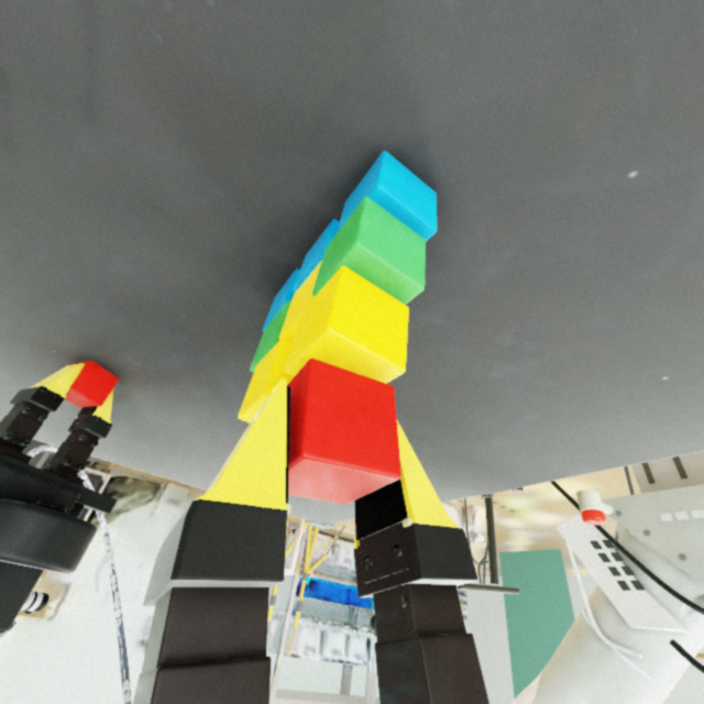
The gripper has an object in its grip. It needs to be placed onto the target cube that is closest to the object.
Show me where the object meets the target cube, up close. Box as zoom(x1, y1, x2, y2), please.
zoom(230, 260, 480, 510)
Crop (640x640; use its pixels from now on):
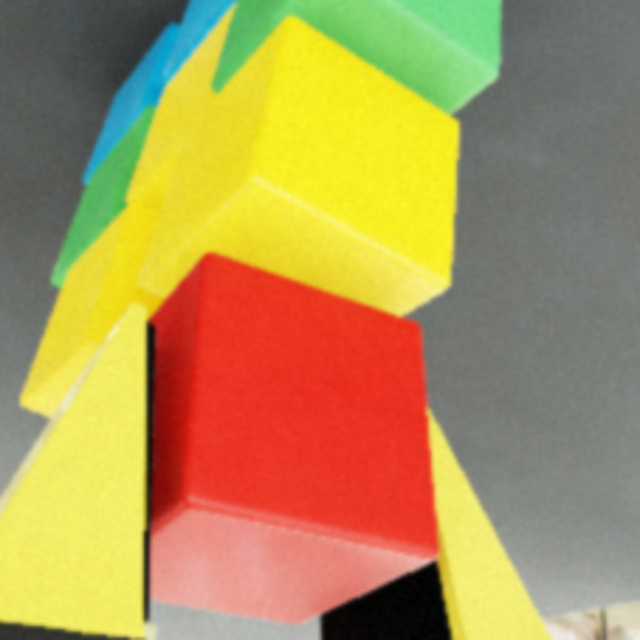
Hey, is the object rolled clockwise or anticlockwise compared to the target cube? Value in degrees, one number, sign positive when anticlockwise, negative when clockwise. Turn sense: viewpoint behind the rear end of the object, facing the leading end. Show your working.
Across its leading end, its midline runs from (153, 308) to (358, 371)
Matched to the target cube, that would run from (156, 304) to (354, 374)
So it's rolled about 4° anticlockwise
=> 4
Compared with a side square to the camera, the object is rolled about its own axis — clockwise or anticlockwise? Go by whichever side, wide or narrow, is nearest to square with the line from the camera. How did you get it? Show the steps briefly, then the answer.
Across its leading end, its midline runs from (153, 308) to (358, 371)
Square to the camera, that would run from (144, 337) to (376, 345)
So it's rolled about 27° clockwise
=> Clockwise
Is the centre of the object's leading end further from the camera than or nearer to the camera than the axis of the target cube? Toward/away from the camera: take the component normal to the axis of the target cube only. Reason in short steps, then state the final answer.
Leading end at (260, 341), target cube at (287, 288)
Gap along the axis ≈ 5.5 mm
Pushed straight on, it lands at (268, 306)
Its miss has a component of 21.7 px further from the camera
Scale that way ≈ 4.19 px/mm
Offset = 21.7 / 4.19 = 5.2 mm
=> Further
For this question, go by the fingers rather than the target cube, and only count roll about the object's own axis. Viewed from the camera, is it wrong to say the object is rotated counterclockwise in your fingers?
No
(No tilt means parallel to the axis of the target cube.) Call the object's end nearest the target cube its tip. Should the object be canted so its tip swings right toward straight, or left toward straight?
Right
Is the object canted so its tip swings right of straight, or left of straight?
Left
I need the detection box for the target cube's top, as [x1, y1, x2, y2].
[132, 176, 455, 372]
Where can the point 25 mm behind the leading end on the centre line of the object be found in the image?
(252, 532)
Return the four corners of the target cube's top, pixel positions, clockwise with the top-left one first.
(132, 286), (248, 176), (455, 289), (316, 372)
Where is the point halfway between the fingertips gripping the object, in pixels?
(252, 386)
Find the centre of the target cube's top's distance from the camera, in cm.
11.7 cm
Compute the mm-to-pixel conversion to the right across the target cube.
7.8
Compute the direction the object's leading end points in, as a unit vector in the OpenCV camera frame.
[0.00, -0.79, 0.62]
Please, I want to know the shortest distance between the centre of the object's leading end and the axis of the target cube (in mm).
5.6 mm
